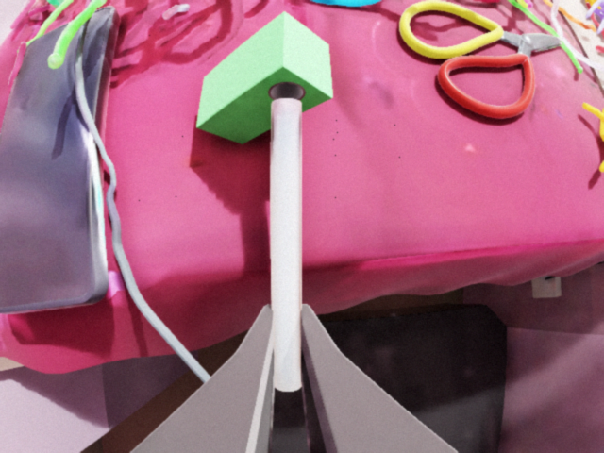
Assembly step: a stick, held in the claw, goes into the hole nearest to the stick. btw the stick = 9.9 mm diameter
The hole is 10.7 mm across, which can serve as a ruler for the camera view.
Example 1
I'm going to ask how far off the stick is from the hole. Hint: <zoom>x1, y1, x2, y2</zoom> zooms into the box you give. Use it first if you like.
<zoom>230, 40, 380, 190</zoom>
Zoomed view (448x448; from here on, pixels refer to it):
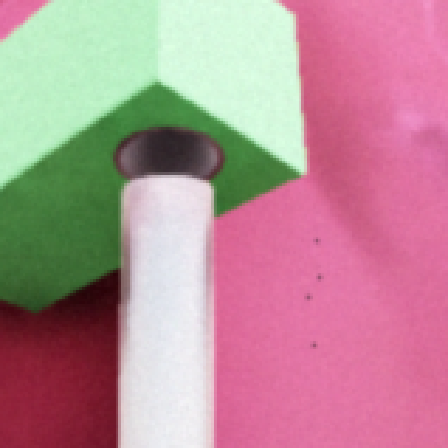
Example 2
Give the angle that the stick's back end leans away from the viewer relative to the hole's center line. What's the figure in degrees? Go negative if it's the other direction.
+14
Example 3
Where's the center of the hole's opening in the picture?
(169, 159)
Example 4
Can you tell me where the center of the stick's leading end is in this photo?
(167, 190)
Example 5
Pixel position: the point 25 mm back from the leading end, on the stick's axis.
(166, 411)
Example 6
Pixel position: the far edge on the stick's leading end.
(167, 204)
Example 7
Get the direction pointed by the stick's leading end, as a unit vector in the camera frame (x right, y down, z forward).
[0.00, -1.00, -0.04]
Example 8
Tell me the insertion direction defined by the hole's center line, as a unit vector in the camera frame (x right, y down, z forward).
[-0.01, -0.98, 0.20]
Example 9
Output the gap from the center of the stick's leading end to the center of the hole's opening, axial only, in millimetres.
3.1 mm
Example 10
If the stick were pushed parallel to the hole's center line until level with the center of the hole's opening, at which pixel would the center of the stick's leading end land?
(168, 168)
